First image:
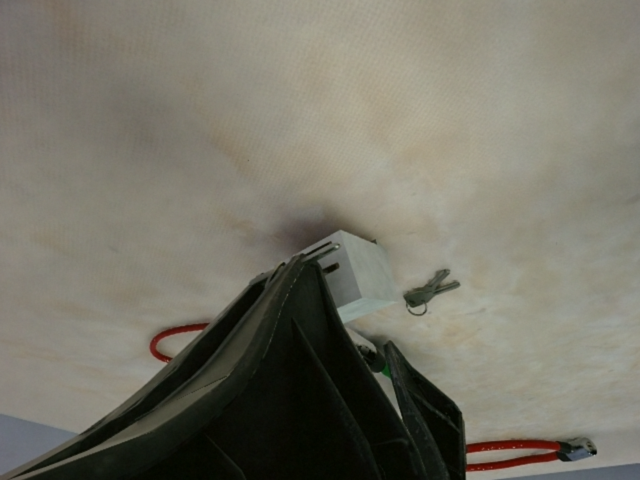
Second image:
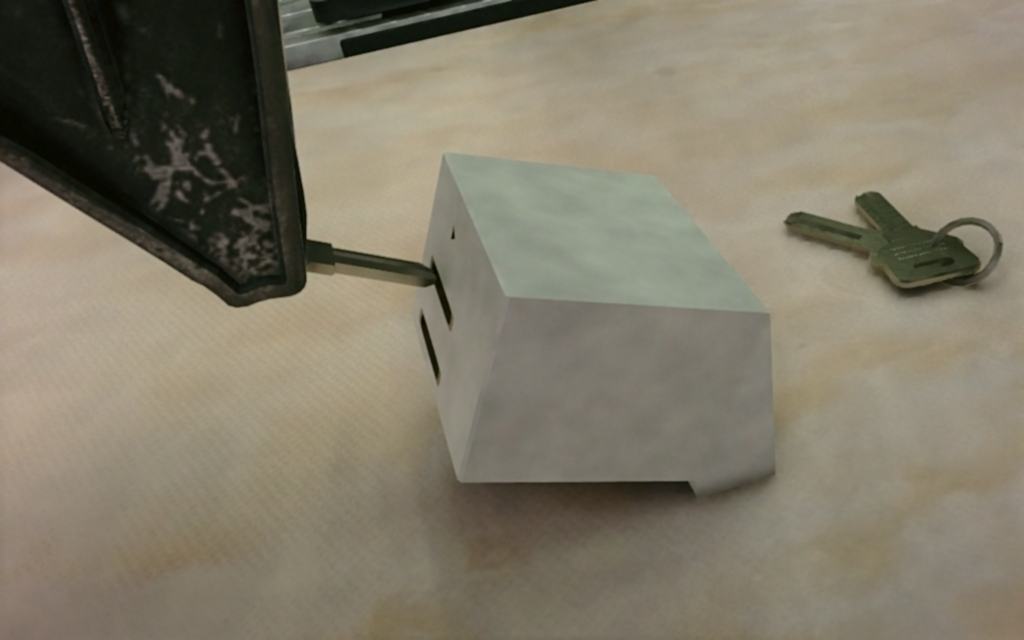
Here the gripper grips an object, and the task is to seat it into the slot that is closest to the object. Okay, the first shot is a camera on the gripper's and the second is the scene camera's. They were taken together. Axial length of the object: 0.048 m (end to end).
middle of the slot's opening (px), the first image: [321, 273]
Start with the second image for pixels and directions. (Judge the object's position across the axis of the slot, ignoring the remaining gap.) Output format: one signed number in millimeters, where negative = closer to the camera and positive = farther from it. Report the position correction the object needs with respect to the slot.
-1.5
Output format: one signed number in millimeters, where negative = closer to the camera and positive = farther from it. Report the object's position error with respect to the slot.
1.5
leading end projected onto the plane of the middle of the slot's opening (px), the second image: [439, 277]
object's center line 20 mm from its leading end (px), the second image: [322, 257]
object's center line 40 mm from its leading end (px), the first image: [272, 273]
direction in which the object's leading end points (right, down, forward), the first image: [0.52, 0.09, 0.85]
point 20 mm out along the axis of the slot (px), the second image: [326, 284]
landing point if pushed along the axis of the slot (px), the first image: [326, 274]
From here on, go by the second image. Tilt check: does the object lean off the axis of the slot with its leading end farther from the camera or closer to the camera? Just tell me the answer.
farther
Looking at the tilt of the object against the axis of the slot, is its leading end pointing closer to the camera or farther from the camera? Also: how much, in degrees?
farther, 3°
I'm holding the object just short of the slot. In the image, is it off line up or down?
up
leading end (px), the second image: [434, 276]
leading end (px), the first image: [325, 274]
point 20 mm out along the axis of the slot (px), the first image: [296, 268]
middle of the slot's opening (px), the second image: [440, 291]
